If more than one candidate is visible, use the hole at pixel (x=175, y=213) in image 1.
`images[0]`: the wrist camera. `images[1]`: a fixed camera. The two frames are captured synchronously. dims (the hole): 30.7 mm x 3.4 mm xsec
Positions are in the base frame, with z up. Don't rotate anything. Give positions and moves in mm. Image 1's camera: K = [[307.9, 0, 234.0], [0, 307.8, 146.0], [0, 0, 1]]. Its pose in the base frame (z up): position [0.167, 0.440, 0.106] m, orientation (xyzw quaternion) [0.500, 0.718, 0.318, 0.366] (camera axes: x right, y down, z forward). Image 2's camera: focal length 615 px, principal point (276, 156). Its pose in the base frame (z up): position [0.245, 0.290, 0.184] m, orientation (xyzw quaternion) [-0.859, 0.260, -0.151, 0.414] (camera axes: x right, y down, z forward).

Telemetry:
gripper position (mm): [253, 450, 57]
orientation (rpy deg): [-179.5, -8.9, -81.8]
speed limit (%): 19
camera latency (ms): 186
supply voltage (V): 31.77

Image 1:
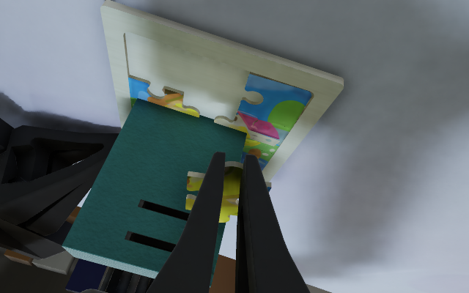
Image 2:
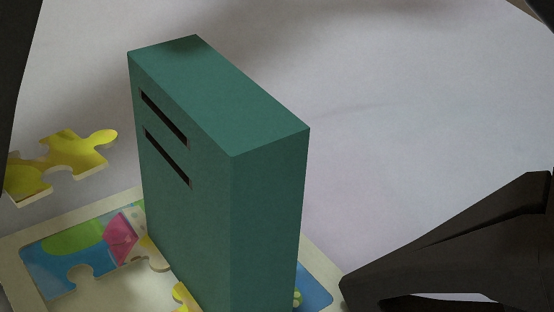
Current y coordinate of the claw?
450 mm
